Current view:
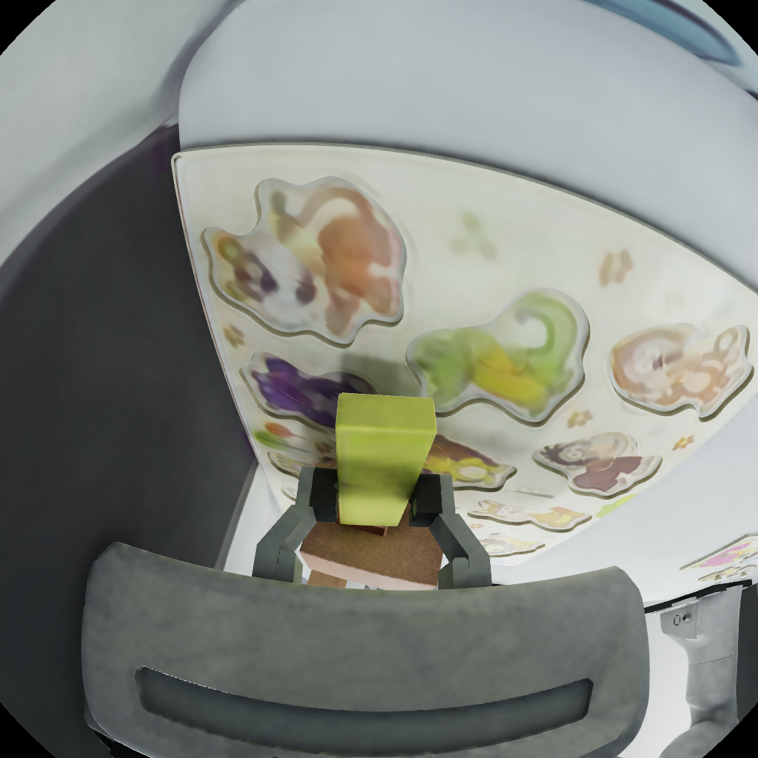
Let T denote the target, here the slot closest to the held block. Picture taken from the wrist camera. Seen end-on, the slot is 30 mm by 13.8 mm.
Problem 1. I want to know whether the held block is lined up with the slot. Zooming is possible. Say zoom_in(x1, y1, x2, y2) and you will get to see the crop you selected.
zoom_in(270, 370, 450, 550)
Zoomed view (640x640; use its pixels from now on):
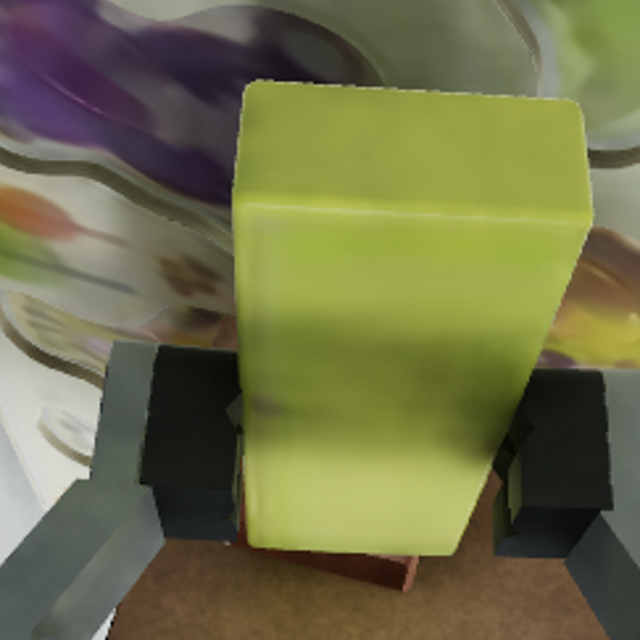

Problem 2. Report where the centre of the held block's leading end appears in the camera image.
x=352, y=512

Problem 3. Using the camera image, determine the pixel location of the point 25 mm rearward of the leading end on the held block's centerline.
x=364, y=446

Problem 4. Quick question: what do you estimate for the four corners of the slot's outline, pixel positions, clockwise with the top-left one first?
x=235, y=454, x=431, y=507, x=409, y=593, x=206, y=537

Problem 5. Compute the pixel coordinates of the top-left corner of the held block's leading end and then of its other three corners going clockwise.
x=252, y=464, x=453, y=474, x=454, y=558, x=246, y=549

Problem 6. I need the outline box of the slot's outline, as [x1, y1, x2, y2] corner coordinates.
[206, 454, 431, 593]

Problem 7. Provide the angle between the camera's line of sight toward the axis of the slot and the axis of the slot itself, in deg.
18

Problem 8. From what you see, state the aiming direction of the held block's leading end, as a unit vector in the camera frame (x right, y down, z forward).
[-0.08, 0.67, 0.74]

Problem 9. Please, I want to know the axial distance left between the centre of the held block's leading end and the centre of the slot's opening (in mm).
3.2

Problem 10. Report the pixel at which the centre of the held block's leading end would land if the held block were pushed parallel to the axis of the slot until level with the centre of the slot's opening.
x=350, y=519

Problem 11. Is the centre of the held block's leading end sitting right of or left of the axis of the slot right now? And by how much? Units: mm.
4.2 mm right

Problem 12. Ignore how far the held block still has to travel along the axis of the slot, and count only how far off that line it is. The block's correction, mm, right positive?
-4.2 mm

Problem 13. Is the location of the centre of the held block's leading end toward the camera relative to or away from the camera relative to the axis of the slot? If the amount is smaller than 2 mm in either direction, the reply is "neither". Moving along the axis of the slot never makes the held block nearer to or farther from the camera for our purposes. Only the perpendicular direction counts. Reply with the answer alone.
neither

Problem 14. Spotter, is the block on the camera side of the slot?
No

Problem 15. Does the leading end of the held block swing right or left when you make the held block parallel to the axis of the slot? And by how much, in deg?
0°

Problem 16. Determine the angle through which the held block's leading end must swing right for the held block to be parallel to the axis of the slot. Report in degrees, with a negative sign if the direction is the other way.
0

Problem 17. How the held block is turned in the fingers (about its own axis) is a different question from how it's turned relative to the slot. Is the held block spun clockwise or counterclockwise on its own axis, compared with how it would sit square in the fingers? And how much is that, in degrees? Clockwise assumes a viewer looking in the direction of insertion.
1° counterclockwise

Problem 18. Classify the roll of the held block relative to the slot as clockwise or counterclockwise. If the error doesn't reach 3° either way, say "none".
counterclockwise

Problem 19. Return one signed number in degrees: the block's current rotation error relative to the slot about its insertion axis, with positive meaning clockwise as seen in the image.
-13

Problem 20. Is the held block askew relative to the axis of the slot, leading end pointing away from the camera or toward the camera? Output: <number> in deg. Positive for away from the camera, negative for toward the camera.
-1
